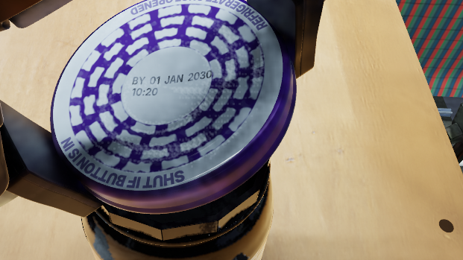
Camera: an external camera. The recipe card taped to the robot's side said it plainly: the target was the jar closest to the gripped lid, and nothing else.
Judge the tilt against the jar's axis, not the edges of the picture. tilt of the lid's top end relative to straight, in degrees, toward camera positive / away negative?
+5.3°
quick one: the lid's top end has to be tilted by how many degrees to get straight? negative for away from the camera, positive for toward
-5.3°
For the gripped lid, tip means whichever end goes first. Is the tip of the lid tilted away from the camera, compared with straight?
Yes
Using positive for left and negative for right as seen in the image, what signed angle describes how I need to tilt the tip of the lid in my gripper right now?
17.8°
